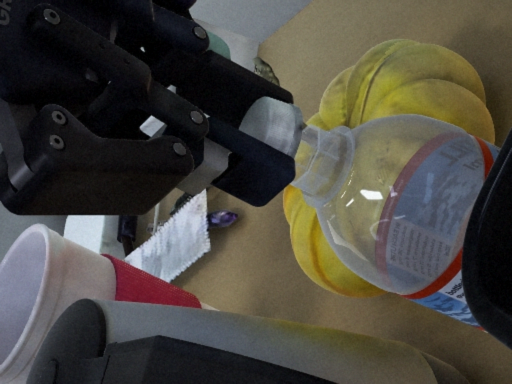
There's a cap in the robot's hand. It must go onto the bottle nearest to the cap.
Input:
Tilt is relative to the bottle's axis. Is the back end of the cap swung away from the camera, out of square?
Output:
Yes
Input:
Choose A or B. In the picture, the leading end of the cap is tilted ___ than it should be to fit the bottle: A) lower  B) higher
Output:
B
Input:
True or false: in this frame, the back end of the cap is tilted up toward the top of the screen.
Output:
False
